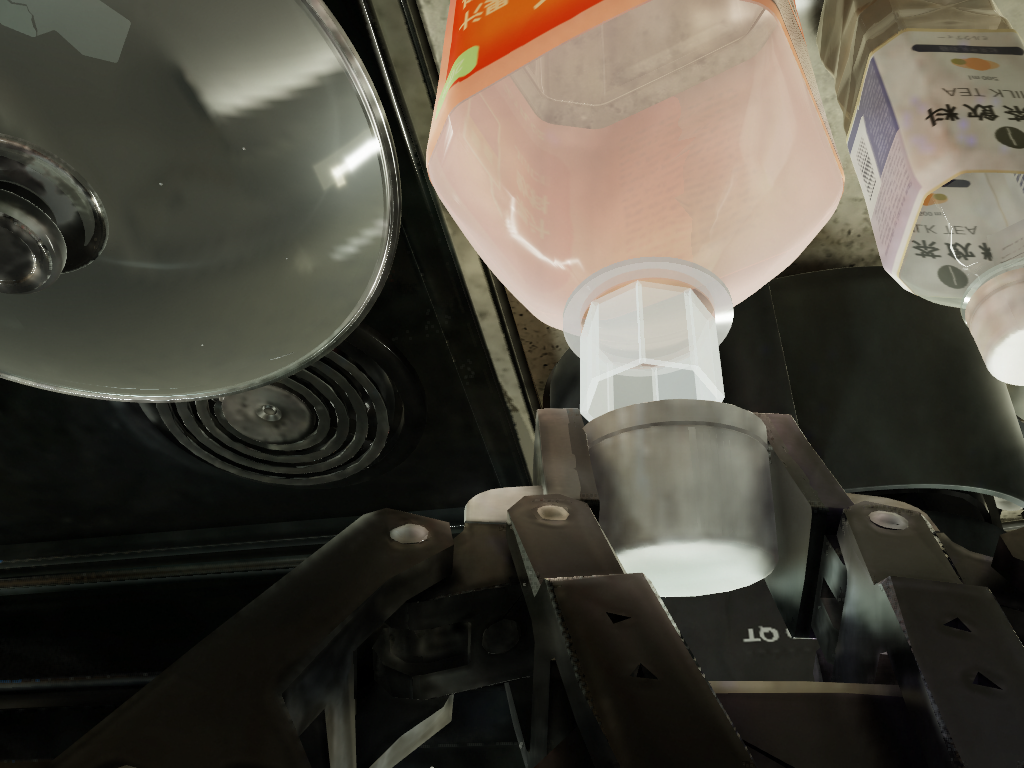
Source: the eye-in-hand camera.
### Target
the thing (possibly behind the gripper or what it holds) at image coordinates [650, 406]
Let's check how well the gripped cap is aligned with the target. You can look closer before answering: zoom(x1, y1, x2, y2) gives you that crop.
zoom(380, 190, 890, 700)
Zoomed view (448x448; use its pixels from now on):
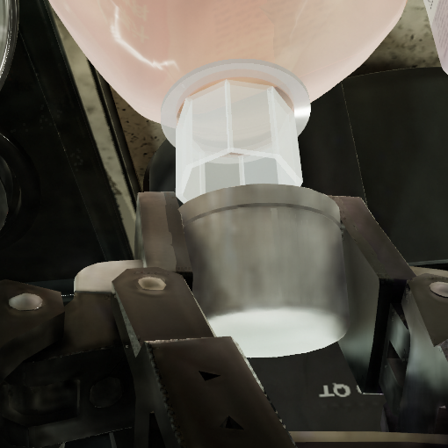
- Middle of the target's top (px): (237, 189)
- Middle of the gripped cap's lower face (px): (253, 218)
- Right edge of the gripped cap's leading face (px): (339, 212)
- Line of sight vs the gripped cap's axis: 65 degrees
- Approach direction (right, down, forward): [0.04, -0.76, 0.65]
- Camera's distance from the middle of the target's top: 17.9 cm
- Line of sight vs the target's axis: 51 degrees
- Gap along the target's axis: 14.1 mm
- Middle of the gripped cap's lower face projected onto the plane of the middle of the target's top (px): (249, 163)
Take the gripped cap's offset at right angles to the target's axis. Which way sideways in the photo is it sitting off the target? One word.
right
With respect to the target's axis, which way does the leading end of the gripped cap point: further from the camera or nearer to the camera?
Nearer
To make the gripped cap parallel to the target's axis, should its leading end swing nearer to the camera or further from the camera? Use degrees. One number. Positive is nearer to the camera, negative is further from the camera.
-13
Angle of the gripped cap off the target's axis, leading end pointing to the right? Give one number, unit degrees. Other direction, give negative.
0
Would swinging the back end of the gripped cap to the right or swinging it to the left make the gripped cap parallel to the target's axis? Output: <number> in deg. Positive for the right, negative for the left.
0
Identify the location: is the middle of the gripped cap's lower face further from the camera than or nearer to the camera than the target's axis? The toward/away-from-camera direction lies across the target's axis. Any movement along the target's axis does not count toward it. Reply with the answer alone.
Nearer
